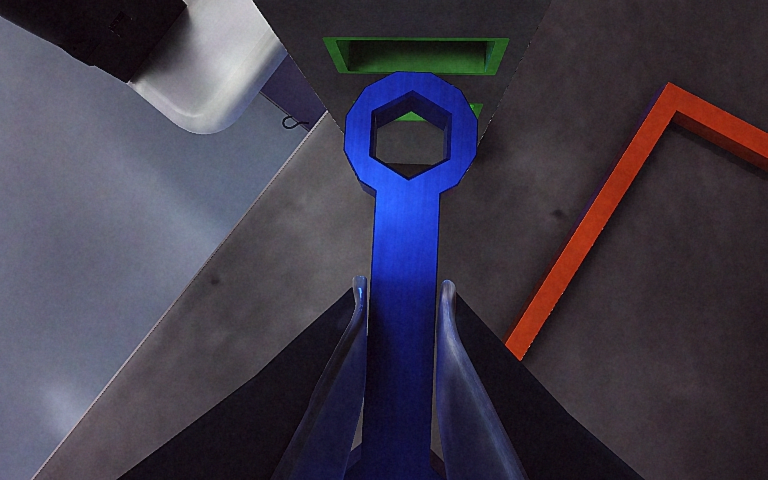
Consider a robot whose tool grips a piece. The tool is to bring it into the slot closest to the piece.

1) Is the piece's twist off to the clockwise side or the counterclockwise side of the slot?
clockwise
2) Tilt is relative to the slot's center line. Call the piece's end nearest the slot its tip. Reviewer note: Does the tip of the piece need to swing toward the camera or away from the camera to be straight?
The tip needs to swing 4° toward the camera.
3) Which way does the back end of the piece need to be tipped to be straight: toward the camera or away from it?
The back end needs to be tipped away from the camera.
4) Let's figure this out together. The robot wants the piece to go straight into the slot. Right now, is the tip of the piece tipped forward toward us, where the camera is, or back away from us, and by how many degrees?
Back away from us, 4 degrees.
